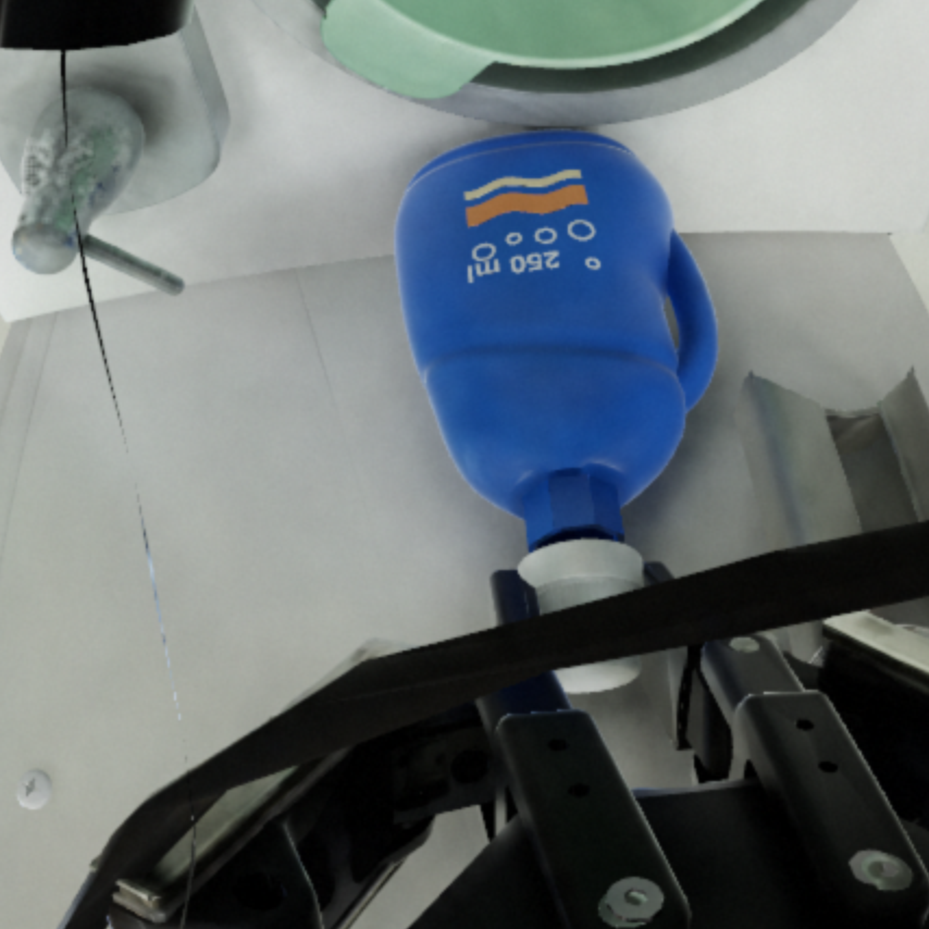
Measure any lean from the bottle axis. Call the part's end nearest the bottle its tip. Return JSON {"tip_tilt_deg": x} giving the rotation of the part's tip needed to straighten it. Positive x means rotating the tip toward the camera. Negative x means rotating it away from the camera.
{"tip_tilt_deg": -3}
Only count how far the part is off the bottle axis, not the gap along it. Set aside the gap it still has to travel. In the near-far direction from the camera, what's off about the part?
It's too far from the camera.
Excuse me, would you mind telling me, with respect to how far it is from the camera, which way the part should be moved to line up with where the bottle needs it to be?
Nearer the camera
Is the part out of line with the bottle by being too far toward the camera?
No
